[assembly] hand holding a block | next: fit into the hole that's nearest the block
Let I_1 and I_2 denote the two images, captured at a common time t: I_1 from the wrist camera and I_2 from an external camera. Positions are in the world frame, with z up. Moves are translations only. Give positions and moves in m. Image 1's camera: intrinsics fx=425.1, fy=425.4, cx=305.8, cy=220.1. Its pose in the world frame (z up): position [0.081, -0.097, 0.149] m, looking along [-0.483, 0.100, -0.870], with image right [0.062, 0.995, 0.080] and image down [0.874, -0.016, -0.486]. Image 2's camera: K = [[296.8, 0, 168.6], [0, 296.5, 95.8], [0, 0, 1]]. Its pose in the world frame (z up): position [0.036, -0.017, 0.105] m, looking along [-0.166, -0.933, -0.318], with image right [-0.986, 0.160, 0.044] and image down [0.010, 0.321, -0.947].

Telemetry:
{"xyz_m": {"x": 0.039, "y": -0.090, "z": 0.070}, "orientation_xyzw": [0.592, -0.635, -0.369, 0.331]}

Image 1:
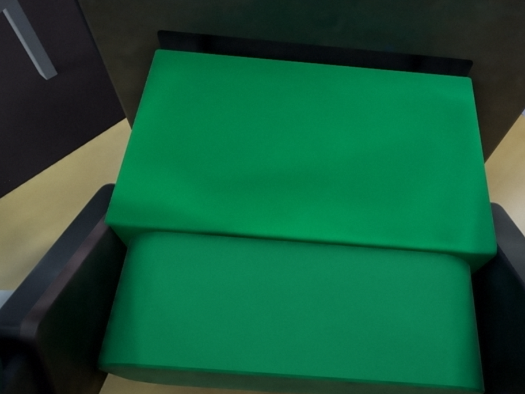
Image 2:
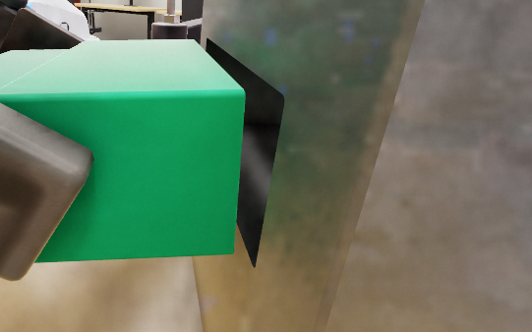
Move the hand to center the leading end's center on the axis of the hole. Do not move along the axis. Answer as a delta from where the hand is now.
{"x": 0.000, "y": 0.000, "z": -0.001}

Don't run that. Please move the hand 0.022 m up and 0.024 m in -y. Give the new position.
{"x": 0.039, "y": -0.114, "z": 0.092}
